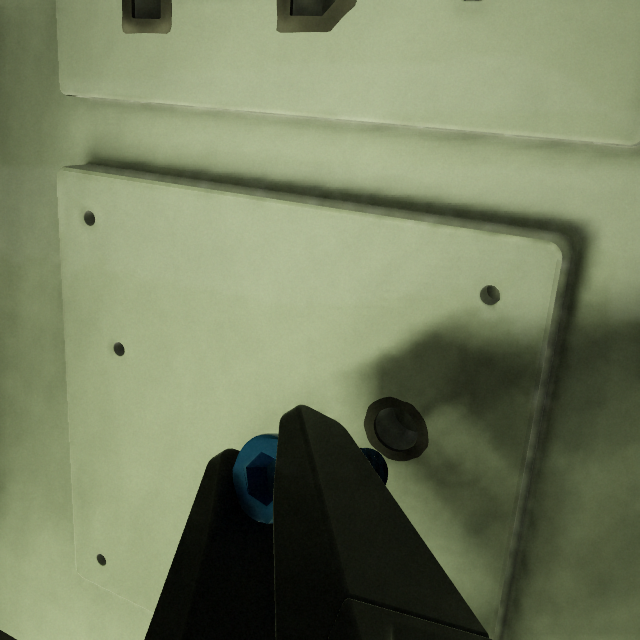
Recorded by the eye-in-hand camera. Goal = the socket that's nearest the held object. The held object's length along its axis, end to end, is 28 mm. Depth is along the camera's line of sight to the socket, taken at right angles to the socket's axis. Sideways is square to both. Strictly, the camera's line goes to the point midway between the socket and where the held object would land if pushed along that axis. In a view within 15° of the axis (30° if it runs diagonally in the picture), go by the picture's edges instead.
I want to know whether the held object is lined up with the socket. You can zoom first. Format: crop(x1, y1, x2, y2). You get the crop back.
crop(320, 370, 460, 510)
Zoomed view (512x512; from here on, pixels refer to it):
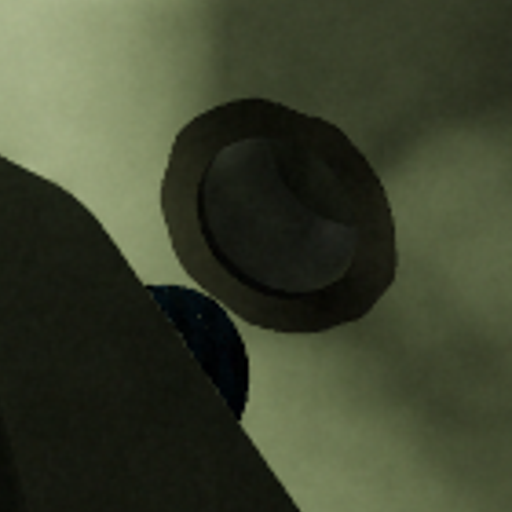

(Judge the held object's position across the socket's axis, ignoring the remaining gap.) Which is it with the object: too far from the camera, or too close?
Too far from the camera, 4.4 mm.

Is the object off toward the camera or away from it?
away

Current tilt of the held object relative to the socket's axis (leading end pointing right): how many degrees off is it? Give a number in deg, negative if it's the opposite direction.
+21

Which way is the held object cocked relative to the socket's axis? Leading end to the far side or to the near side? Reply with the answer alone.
Far side

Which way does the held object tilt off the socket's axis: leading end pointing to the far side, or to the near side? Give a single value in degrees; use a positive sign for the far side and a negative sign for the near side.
+10

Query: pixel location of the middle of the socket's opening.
(275, 218)

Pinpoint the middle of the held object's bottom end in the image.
(179, 371)

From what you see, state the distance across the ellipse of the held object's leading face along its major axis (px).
175

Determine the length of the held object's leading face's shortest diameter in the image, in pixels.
142

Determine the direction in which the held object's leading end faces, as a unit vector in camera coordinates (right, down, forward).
[0.61, 0.14, 0.78]

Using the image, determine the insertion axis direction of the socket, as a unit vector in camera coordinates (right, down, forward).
[0.47, -0.24, 0.85]

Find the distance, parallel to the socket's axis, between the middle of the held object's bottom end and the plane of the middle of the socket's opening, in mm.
9.0 mm

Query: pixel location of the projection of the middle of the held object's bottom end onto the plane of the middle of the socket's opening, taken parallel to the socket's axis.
(251, 296)

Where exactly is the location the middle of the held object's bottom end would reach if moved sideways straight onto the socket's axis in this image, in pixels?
(204, 289)
